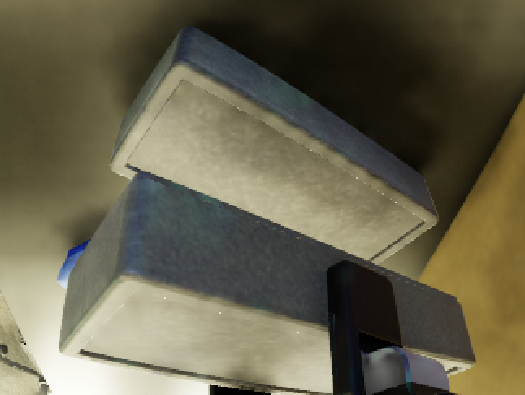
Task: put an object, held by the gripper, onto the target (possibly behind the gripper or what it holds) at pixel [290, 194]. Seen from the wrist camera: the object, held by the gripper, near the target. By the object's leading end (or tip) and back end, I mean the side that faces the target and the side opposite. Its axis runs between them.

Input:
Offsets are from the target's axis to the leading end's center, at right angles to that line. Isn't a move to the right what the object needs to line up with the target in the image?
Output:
Yes
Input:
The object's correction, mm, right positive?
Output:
3.6 mm
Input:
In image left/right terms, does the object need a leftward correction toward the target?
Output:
No
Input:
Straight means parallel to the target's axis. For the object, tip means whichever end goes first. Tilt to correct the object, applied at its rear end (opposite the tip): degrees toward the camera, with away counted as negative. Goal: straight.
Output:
4.7°
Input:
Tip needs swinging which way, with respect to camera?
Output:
Away from the camera.
